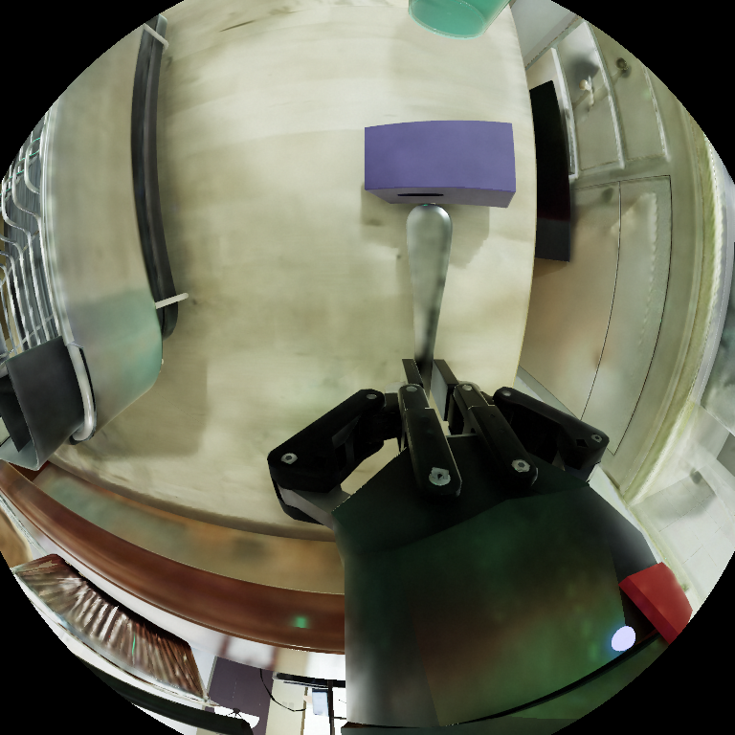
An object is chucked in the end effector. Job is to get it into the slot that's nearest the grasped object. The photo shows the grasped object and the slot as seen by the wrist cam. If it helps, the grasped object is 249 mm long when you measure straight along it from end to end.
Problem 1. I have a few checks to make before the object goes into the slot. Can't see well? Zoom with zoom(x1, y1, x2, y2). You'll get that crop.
zoom(300, 150, 520, 370)
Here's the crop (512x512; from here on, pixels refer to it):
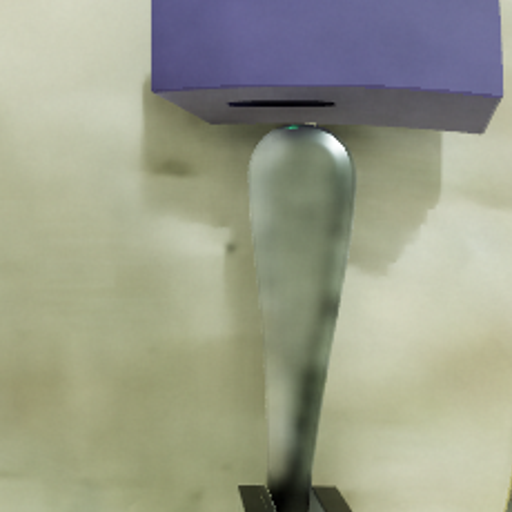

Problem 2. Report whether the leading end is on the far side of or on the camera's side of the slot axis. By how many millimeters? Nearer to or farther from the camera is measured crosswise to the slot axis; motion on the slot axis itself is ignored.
Hard to tell from this view: probably between 12.0 mm to the camera's side and 1.0 mm to the camera's side. A closer look or another angle would help.

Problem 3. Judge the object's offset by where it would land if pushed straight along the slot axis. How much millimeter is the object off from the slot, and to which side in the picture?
5.0 mm to the right

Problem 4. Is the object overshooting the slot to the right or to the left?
right

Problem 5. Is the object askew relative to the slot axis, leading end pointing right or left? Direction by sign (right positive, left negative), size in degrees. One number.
0
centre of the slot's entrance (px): (280, 103)
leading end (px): (302, 124)
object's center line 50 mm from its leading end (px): (297, 335)
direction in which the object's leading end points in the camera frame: [-0.01, -0.91, -0.41]
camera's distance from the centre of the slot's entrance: 16.3 cm

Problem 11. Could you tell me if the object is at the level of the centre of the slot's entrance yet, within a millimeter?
no
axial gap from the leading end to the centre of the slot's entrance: 5.7 mm
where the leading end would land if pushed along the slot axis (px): (302, 100)
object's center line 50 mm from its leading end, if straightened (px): (296, 336)
